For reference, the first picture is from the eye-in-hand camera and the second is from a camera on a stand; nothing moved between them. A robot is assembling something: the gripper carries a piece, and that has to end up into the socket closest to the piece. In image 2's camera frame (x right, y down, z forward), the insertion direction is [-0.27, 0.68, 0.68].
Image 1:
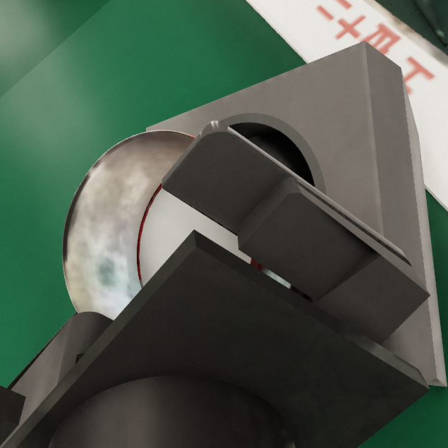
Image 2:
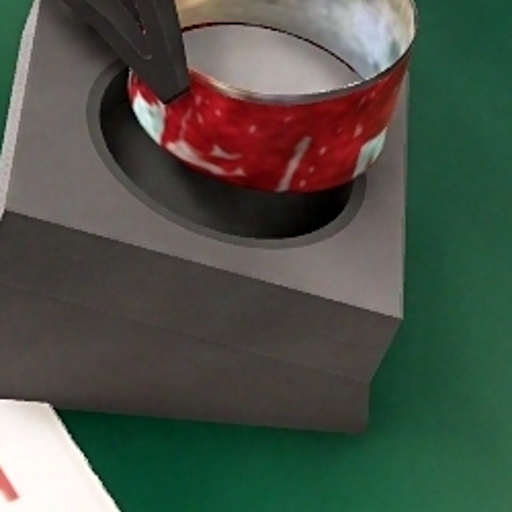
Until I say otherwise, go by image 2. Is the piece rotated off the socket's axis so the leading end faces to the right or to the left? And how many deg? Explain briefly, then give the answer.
Leading end at (257, 107)
30 mm back along its center line: (276, 34)
If it were straight, that would be at (286, 38)
The difference has a component of 10.6 px to the left
At about 3.19 px/mm, that's 10.6 / 3.19 = 3.3 mm
Its rear end leans asin(3.3 / 30) = 6° that way, so its leading end points to the right
=> right, 6°
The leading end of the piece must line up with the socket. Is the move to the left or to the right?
left
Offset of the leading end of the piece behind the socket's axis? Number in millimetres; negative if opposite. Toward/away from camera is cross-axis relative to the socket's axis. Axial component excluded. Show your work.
Image 2: leading end at (257, 107), socket at (227, 143)
Image 1: leading end at (209, 247), socket at (231, 216)
Let g be the gap along the axis, d the offset away from image 2's camera, and s the offset to the right in image 2
s ≈ 4.1 mm
In image 2 it looks 14.4 mm out along the axis: 0.77 g + 0.63 d = 14.4
In image 1 it looks 15.0 mm across the axis (down is positive): 1.0 d + 0.1 s = 15.0
Solving: g = 6.8 mm, d = 14.6 mm
=> 14.6
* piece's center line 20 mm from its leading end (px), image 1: (178, 242)
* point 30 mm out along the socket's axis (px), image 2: (256, 75)
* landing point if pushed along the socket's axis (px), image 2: (250, 122)
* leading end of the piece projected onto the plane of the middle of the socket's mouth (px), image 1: (219, 249)
